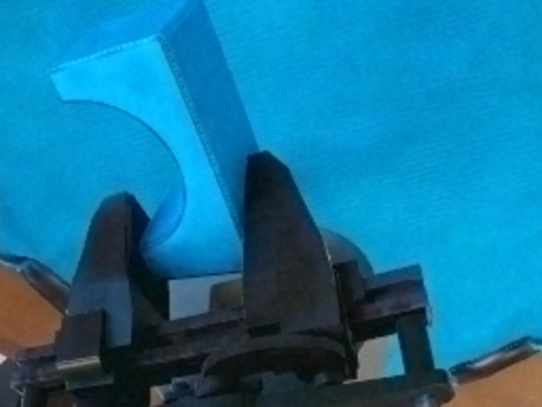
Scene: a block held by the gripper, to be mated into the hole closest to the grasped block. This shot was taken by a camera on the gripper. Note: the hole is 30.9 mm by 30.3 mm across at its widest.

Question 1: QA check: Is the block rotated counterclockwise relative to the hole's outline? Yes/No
No
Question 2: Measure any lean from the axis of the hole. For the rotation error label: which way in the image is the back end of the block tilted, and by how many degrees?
Right, 5°
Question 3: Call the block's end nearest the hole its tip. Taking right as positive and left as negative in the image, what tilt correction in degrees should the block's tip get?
5°
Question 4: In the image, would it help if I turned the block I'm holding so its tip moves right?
Yes
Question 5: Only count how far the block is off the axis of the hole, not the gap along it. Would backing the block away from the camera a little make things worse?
No
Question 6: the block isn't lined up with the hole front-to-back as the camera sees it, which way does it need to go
back, away from the camera
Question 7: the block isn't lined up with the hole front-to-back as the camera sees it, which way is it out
forward, toward the camera
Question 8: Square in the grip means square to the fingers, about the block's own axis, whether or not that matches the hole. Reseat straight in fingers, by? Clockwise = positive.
-11°
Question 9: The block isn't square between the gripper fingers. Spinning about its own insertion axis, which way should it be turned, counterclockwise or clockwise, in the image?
counterclockwise
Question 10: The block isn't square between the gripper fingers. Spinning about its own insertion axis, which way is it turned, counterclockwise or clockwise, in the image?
clockwise
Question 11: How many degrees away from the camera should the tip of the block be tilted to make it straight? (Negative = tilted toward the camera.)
6°
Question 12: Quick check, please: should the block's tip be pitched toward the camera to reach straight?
No
